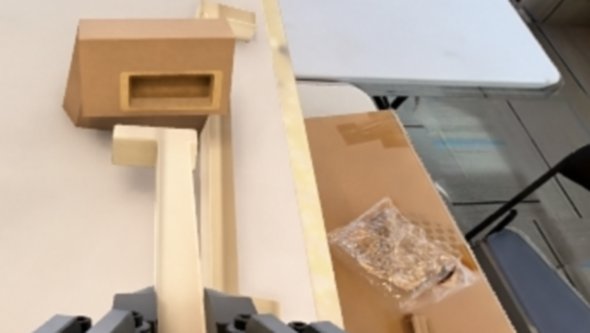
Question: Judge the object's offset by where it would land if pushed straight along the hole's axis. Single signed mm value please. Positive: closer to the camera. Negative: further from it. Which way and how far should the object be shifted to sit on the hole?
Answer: 19
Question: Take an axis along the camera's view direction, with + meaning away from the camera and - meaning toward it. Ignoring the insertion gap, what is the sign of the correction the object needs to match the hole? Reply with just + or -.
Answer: -
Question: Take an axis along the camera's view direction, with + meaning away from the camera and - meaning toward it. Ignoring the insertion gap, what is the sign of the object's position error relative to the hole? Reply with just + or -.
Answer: +
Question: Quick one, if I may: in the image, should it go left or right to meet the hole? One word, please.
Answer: right
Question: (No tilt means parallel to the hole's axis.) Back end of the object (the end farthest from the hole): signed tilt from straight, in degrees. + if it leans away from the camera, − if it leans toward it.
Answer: -5°
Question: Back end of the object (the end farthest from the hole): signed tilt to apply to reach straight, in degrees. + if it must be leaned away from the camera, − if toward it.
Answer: 5°
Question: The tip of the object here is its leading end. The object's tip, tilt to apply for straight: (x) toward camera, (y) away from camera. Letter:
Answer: x
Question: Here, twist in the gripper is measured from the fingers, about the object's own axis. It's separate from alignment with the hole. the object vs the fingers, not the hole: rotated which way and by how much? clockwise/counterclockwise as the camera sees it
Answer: clockwise, 2°
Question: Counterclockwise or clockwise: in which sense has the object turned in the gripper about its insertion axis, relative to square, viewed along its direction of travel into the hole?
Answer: Clockwise
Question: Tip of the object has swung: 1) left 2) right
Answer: 2
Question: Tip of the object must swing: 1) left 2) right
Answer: 1
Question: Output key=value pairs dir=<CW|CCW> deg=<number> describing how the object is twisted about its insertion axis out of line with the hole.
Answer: dir=CW deg=3
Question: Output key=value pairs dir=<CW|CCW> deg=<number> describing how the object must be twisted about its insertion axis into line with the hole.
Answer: dir=CCW deg=3
